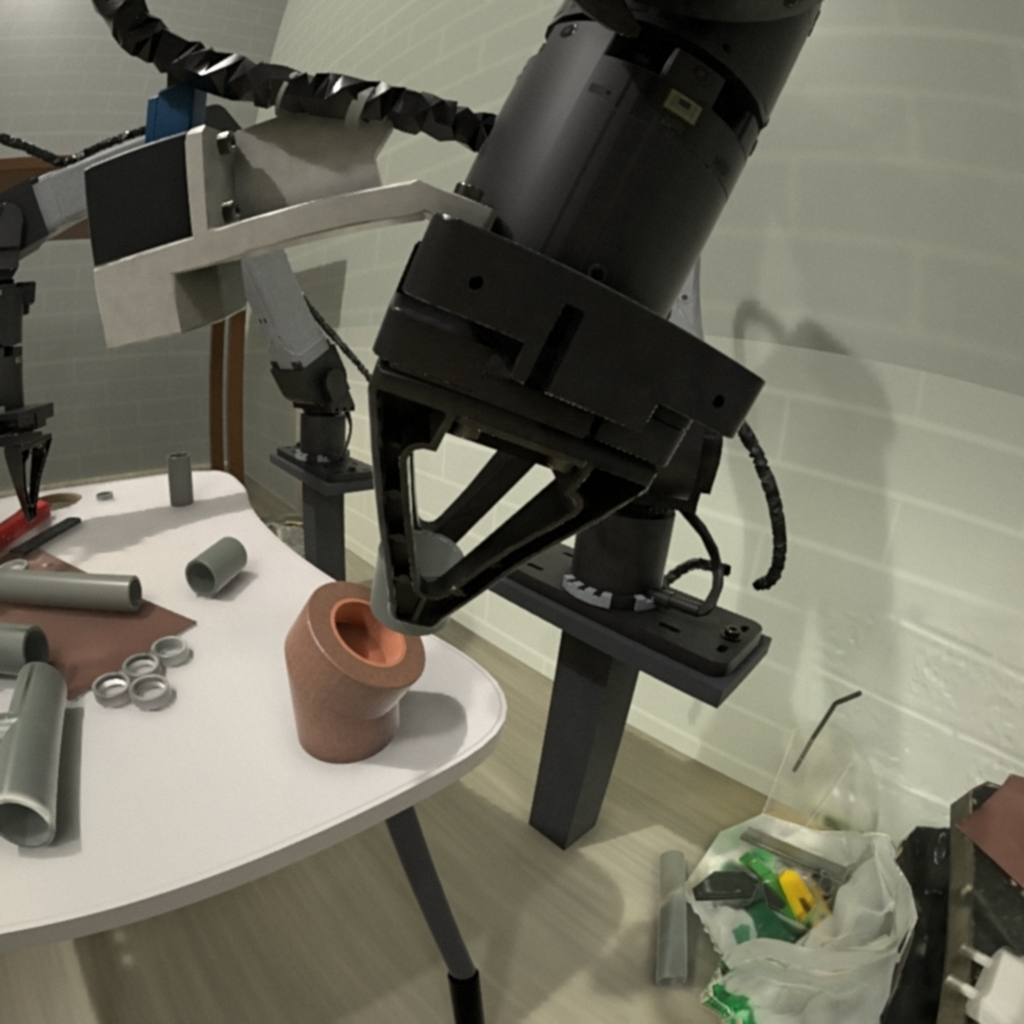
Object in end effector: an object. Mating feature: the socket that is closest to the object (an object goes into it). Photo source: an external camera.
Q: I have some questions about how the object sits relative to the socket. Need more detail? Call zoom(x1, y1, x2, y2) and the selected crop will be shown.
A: zoom(200, 540, 480, 820)
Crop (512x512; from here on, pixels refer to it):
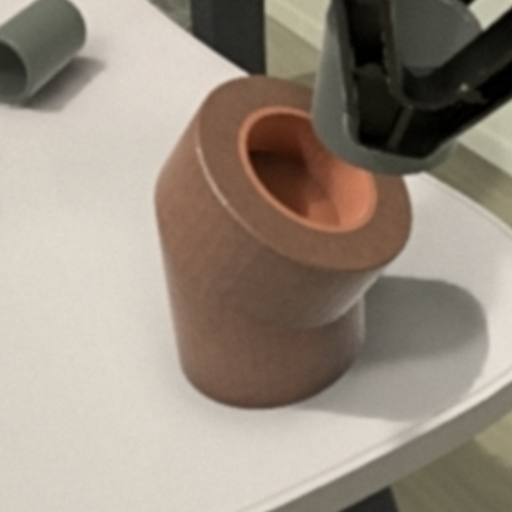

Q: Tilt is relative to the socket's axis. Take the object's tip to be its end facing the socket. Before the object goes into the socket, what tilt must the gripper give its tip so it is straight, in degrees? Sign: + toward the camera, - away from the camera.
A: +10°

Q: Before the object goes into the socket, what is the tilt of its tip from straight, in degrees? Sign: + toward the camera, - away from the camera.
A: -10°

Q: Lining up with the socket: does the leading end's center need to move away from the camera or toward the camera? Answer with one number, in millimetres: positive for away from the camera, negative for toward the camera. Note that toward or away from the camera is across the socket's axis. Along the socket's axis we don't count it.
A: 17

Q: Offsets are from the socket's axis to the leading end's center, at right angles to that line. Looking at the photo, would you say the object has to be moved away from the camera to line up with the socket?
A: Yes
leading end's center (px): [385, 124]
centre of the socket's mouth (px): [309, 167]
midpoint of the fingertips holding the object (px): [387, 88]
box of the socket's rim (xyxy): [245, 112, 370, 225]
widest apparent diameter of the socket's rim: 142 px
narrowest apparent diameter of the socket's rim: 88 px
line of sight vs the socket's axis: 51 deg
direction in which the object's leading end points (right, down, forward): [-0.27, 0.84, 0.47]
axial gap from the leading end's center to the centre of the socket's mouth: 32 mm
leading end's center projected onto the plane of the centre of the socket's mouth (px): [298, 229]
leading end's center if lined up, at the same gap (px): [390, 63]
